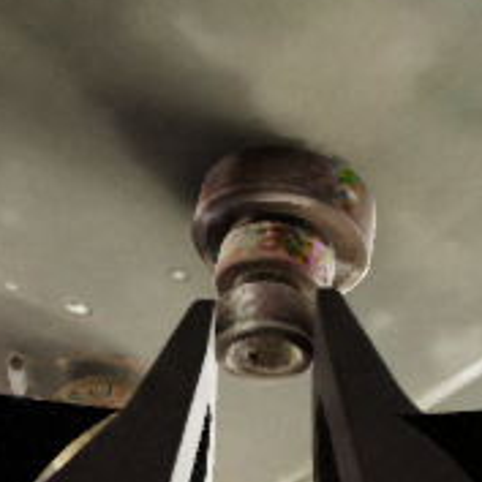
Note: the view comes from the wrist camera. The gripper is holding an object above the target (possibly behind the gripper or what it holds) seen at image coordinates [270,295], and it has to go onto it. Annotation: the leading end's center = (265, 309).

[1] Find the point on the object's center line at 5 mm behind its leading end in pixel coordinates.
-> (264, 336)
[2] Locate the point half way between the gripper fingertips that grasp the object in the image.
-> (264, 321)
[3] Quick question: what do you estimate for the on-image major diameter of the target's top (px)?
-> 118 px
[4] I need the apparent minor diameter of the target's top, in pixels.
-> 65 px
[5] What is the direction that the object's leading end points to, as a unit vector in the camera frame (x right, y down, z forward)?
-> [0.00, -0.72, 0.70]
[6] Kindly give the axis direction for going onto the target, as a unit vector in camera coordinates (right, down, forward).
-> [0.16, -0.73, 0.66]
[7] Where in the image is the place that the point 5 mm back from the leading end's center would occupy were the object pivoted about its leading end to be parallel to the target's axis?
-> (259, 336)
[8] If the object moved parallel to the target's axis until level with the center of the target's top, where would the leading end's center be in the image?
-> (269, 288)
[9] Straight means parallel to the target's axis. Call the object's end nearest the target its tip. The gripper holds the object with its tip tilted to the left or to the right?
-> The tip is tilted to the left.
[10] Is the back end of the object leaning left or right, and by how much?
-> Right, 9°
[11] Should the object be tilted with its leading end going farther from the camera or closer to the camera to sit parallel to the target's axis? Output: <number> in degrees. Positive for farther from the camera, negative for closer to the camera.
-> -3
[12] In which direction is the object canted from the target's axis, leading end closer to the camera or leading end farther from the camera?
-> Farther
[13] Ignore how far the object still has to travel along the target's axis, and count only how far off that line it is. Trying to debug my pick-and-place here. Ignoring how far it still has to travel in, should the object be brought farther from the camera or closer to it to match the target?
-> Farther
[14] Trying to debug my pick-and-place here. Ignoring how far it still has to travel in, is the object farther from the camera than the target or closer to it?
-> Closer
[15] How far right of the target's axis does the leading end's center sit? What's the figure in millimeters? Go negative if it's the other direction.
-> 0
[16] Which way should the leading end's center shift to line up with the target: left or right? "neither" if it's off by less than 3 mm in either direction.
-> neither
